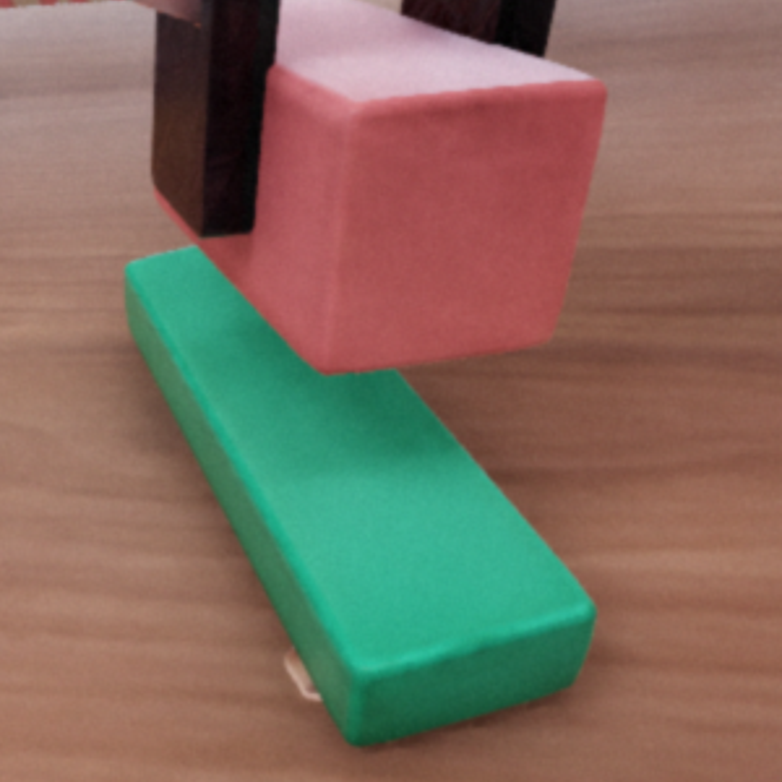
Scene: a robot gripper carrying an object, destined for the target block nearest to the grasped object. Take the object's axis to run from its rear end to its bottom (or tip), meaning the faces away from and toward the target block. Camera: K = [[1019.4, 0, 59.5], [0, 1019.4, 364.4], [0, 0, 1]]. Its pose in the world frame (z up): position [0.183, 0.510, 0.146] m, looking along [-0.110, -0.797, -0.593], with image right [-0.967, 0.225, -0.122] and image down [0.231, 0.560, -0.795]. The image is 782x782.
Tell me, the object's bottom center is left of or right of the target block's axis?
right

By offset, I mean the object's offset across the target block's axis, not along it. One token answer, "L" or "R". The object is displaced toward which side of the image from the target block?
R

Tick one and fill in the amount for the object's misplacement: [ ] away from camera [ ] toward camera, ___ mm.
Away from camera, 6 mm

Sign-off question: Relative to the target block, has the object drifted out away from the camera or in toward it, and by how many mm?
Out away from the camera, 6 mm

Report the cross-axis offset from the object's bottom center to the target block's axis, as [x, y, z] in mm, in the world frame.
[3.6, 4.5, 0.0]

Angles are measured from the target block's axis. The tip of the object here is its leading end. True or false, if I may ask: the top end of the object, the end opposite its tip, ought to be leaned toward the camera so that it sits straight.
True

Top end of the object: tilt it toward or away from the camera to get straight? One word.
toward

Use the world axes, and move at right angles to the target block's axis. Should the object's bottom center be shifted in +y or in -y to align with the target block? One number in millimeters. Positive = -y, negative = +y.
-4

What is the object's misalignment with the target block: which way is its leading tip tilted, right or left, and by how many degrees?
Left, 3.5 degrees

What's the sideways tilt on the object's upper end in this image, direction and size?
Right, 3.5°

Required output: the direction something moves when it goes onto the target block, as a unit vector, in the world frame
[0.00, 0.00, -1.00]

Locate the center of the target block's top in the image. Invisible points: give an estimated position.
[305, 391]

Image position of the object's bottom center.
[319, 263]

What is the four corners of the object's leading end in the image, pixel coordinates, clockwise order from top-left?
[150, 202], [320, 184], [559, 350], [317, 384]

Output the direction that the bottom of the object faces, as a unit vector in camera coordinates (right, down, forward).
[0.03, 0.88, 0.47]

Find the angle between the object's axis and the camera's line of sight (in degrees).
67.7 degrees

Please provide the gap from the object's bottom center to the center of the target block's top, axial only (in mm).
18 mm

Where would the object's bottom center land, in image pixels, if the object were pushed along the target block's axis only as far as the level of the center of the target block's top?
[316, 368]
